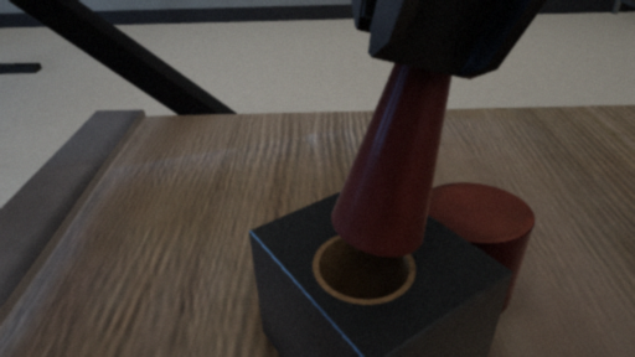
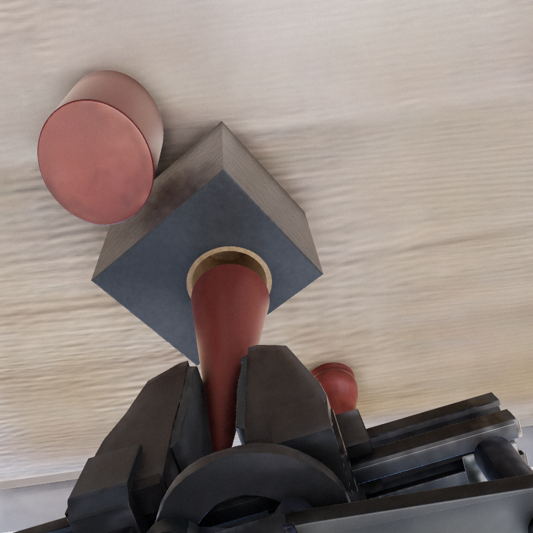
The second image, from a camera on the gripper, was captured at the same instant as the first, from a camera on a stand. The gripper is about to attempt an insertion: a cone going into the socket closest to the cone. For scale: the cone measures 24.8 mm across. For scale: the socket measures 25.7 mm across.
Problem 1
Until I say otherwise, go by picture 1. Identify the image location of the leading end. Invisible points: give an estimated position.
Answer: (376, 225)
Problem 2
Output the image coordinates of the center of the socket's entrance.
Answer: (363, 264)
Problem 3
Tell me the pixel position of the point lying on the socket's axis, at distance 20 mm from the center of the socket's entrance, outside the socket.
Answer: (366, 208)
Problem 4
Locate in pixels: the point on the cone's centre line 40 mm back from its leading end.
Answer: (418, 83)
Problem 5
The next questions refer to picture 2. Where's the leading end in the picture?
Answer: (230, 300)
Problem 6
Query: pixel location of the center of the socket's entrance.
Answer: (229, 283)
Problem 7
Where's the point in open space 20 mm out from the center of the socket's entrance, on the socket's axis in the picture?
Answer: (230, 318)
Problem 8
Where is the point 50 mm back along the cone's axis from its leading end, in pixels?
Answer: (225, 385)
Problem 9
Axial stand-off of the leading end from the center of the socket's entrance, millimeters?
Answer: 14.4 mm
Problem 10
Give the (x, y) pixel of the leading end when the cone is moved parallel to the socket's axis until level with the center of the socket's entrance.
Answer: (229, 276)
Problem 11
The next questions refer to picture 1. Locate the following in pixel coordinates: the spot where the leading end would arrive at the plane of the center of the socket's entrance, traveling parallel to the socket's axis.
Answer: (374, 265)
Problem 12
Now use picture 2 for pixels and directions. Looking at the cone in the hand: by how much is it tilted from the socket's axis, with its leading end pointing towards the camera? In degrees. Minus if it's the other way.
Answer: -11
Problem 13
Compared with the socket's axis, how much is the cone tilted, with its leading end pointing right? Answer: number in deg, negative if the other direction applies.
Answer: 2
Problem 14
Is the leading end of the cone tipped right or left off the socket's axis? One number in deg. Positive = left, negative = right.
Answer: -2
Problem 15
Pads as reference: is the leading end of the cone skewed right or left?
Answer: Right
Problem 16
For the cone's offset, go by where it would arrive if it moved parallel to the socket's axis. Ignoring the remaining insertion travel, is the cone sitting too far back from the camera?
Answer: No.
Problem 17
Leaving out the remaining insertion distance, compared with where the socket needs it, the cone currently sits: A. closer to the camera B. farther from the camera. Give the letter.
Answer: A
